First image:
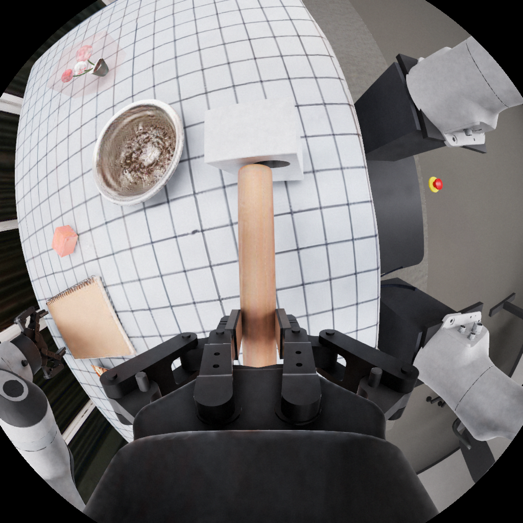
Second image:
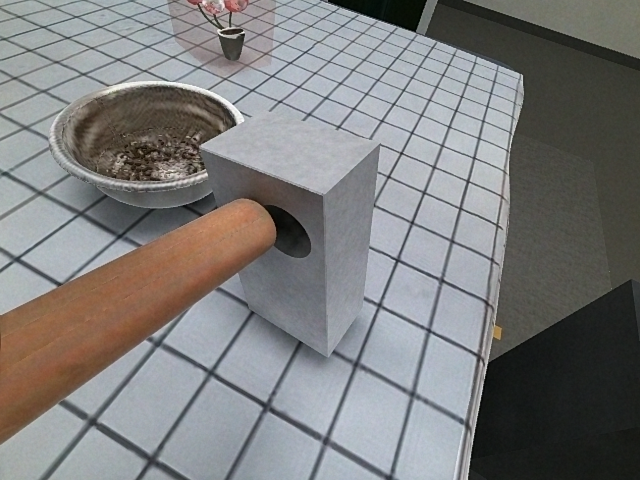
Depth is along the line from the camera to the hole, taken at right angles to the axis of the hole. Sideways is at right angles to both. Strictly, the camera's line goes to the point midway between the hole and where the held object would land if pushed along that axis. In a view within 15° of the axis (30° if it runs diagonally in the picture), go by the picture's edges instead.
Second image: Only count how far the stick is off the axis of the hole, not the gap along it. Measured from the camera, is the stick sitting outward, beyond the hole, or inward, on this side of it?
Outward
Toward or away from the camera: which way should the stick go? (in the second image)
Toward the camera
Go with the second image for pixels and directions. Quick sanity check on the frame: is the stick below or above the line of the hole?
Above
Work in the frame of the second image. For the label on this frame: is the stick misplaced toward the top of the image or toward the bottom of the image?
Top
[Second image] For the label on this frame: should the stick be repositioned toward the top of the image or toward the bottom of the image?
Bottom
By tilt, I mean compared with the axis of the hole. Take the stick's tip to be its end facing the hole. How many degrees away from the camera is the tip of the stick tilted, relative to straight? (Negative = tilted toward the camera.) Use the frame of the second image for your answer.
11°
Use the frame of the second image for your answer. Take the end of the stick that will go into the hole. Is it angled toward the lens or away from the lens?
Away from the lens
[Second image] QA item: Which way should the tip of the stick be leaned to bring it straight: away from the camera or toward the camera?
The tip should be leaned 11° toward the camera.
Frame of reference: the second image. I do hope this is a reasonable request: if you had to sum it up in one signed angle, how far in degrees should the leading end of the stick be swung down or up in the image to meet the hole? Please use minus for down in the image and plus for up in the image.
+6°
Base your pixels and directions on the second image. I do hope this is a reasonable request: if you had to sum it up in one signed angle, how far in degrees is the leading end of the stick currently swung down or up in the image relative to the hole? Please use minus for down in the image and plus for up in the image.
-6°
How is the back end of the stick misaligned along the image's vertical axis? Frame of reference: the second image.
Tilted up
